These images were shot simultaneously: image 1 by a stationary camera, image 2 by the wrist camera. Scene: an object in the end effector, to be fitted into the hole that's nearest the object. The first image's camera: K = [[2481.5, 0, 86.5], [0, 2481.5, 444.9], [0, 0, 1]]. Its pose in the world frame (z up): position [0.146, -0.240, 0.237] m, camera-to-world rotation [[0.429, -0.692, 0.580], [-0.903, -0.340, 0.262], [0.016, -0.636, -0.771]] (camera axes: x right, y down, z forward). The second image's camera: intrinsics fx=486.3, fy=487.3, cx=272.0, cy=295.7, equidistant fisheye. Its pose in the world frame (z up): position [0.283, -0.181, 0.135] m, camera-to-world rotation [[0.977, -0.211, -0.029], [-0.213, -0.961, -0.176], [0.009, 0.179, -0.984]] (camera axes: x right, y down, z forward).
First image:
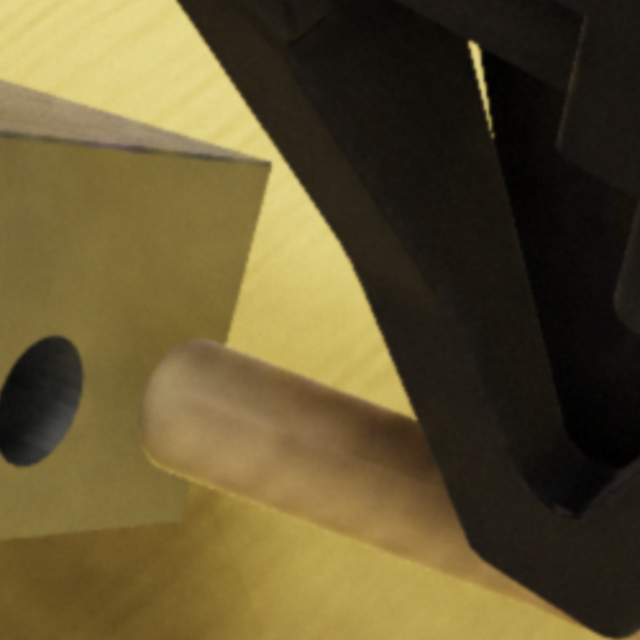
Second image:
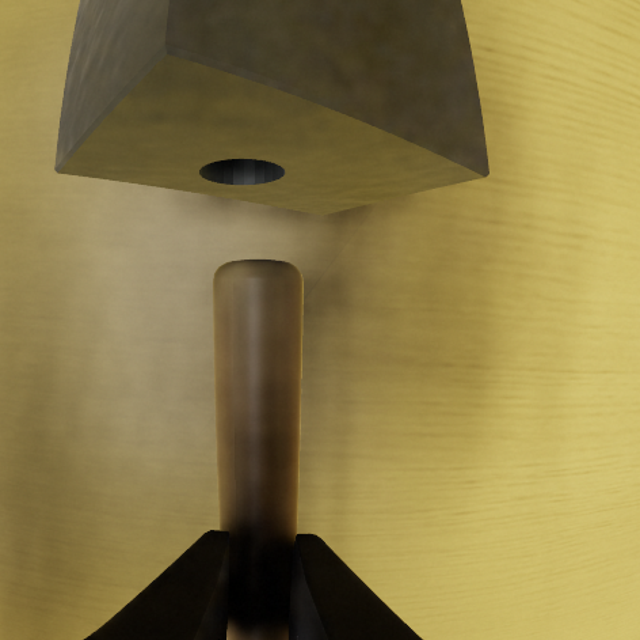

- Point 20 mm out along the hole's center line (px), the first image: (213, 470)
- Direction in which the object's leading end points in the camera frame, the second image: [0.00, -1.00, 0.06]
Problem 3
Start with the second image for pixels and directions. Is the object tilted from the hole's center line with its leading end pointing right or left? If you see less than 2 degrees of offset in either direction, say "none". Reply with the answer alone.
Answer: none
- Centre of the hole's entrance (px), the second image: (242, 173)
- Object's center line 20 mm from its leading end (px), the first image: (355, 470)
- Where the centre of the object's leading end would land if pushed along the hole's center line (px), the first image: (47, 351)
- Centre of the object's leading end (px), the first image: (168, 398)
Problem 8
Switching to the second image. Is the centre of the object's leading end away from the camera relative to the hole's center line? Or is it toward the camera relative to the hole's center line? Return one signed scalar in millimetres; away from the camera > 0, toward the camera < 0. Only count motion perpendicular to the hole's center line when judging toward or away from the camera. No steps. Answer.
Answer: -4
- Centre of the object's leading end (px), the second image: (258, 262)
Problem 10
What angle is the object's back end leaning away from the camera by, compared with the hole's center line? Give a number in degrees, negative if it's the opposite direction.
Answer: 0
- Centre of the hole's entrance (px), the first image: (39, 401)
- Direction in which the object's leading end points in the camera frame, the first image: [-0.77, -0.32, 0.56]
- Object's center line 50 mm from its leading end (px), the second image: (258, 602)
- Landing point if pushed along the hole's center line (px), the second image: (257, 163)
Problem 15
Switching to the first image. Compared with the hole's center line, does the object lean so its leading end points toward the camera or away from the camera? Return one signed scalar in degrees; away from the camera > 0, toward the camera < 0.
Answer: 1
